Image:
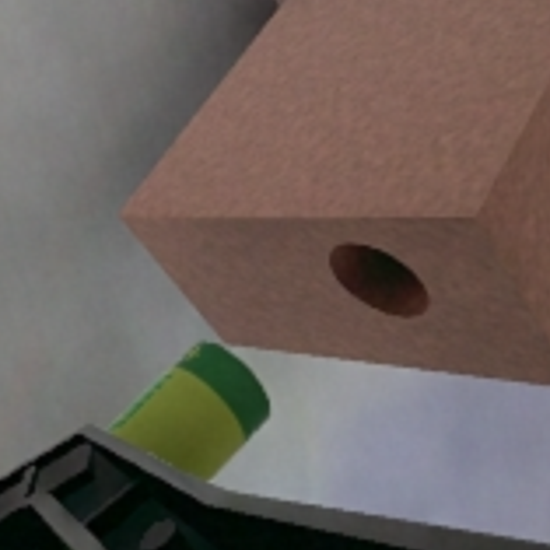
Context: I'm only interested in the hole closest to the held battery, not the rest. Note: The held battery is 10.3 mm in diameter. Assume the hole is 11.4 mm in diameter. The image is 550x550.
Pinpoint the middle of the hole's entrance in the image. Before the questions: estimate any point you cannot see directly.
[378, 281]

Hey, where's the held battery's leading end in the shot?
[241, 371]

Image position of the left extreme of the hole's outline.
[330, 251]

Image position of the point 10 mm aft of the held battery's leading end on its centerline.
[172, 441]

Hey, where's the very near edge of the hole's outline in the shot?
[394, 257]

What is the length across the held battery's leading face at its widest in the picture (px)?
103

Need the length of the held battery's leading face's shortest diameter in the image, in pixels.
38

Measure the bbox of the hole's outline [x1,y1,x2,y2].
[329, 243, 429, 317]

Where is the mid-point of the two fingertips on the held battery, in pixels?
[82, 523]

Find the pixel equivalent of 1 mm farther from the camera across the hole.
4.8

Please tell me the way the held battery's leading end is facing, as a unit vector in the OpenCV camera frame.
[0.67, -0.57, 0.48]

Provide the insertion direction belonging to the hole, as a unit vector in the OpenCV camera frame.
[0.51, -0.69, 0.50]

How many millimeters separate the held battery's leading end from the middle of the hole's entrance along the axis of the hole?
15.0 mm

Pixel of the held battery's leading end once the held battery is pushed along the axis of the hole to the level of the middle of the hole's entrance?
[312, 259]

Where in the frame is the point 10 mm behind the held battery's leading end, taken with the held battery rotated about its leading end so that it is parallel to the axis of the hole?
[188, 454]

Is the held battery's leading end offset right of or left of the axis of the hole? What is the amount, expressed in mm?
7.0 mm left

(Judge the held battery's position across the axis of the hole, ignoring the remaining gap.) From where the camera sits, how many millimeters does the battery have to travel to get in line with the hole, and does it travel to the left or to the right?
7.0 mm, to the right

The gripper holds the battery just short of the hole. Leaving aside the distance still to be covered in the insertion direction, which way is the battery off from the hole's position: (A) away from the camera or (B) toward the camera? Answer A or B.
A

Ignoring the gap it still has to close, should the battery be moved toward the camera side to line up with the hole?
Yes

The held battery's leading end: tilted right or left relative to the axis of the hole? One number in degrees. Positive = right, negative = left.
11.5

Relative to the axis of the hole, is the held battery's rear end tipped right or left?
Left
